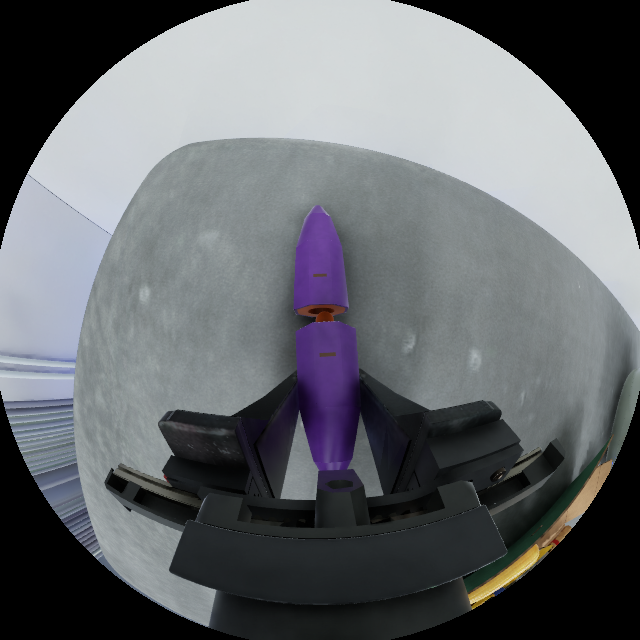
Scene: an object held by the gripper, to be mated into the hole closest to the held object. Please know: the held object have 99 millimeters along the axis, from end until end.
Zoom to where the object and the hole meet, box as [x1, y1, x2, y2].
[270, 270, 370, 370]
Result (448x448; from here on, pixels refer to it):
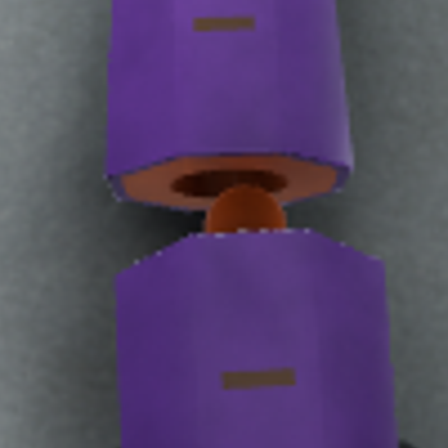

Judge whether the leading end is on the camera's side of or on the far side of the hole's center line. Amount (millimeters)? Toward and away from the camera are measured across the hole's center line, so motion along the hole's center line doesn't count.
Hard to tell from this view: somewhere between 8.0 mm to the camera's side and 4.0 mm to the far side. A closer look or another angle would help.

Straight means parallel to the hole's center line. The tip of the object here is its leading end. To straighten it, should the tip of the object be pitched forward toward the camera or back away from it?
The tip should be pitched forward toward the camera.

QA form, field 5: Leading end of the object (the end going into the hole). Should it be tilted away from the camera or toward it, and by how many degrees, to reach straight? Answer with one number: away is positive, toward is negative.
-17°
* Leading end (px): (243, 191)
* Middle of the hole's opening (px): (229, 183)
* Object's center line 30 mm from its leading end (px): (255, 398)
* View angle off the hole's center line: 77 degrees
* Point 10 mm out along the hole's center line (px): (232, 252)
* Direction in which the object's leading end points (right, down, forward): [-0.04, -0.88, 0.47]
